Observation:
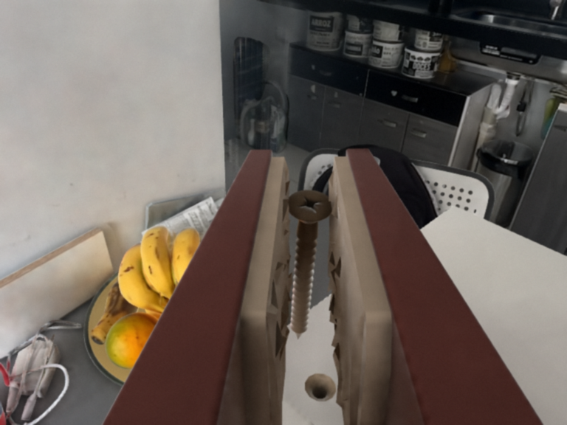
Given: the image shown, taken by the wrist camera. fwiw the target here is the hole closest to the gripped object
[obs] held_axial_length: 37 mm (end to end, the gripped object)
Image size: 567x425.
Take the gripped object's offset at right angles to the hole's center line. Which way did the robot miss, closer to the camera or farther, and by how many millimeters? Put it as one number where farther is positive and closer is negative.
-5 mm

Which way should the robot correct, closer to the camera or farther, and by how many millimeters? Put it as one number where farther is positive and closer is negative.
+5 mm

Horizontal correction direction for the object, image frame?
right

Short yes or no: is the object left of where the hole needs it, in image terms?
Yes

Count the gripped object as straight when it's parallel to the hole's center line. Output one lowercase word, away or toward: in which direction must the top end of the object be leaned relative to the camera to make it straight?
away
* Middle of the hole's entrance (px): (320, 387)
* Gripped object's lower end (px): (297, 339)
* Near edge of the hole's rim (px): (319, 399)
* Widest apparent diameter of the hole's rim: 27 px
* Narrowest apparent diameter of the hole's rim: 23 px
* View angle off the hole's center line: 35 degrees
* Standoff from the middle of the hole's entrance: 22 mm
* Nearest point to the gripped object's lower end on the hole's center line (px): (329, 326)
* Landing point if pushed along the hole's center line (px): (292, 400)
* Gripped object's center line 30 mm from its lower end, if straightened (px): (309, 221)
